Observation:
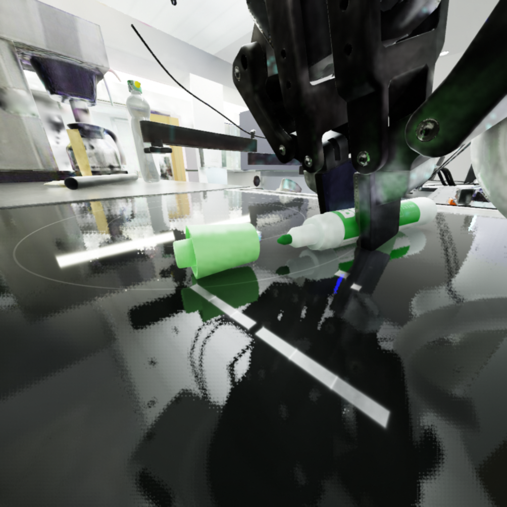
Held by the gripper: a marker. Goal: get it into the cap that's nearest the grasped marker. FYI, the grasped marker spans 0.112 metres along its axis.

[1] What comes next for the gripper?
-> It's lined up and straight, so slide it straight in.
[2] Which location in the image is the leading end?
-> [277, 241]
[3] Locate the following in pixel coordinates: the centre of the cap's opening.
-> [250, 242]
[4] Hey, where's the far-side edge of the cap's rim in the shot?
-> [244, 243]
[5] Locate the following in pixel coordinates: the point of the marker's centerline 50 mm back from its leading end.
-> [356, 224]
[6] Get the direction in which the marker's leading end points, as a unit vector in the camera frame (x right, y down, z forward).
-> [-0.89, 0.20, -0.41]
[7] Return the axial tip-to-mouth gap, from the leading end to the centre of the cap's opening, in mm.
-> 13.1 mm
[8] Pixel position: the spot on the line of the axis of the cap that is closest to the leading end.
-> [278, 237]
